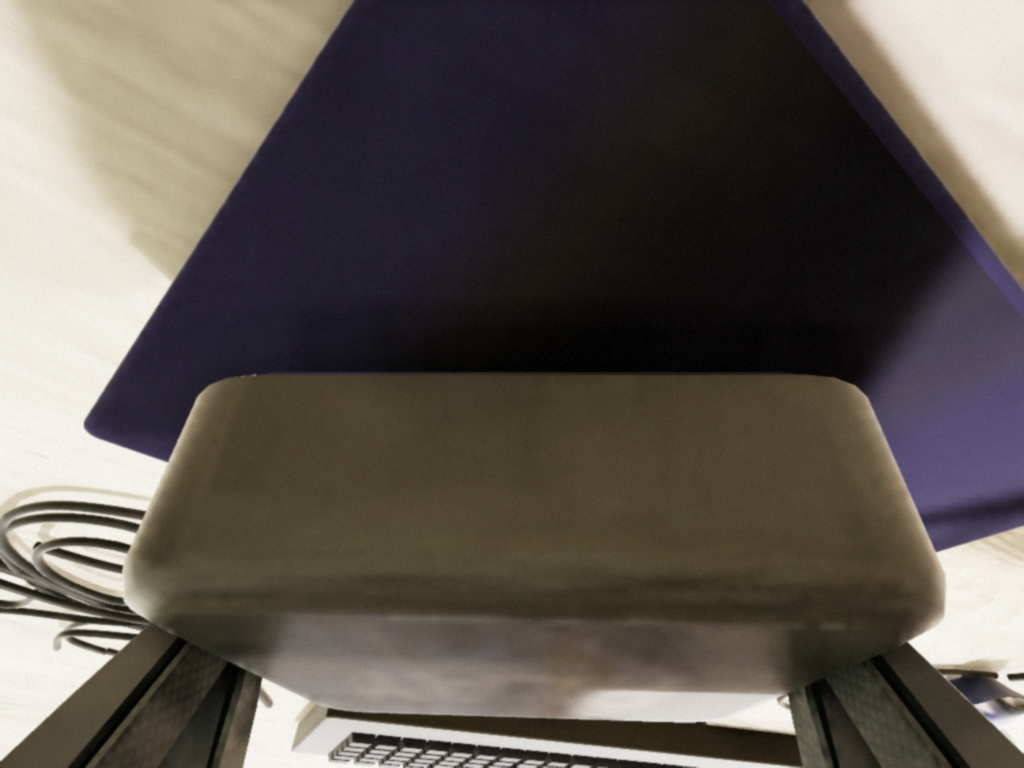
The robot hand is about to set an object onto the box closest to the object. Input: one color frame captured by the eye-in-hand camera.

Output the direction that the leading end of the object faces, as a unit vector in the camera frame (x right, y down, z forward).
[0.03, -0.79, 0.62]
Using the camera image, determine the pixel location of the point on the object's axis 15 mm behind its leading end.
(524, 588)
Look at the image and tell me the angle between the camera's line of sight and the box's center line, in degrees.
54
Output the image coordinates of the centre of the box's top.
(617, 458)
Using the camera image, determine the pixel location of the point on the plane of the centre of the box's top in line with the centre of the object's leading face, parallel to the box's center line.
(527, 451)
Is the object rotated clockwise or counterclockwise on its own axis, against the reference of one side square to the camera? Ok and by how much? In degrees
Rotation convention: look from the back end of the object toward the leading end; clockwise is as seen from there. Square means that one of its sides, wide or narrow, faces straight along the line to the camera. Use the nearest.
1° counterclockwise
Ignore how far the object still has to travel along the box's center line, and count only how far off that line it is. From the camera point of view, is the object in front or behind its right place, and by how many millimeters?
In front, 3 mm
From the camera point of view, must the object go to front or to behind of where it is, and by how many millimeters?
To behind, 3 mm
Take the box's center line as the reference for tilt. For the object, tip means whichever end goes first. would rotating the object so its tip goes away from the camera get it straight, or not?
yes
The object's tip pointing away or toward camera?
toward
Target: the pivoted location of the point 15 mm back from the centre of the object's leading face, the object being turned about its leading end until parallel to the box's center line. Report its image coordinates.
(523, 584)
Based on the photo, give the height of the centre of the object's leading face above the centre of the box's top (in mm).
12
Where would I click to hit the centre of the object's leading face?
(525, 503)
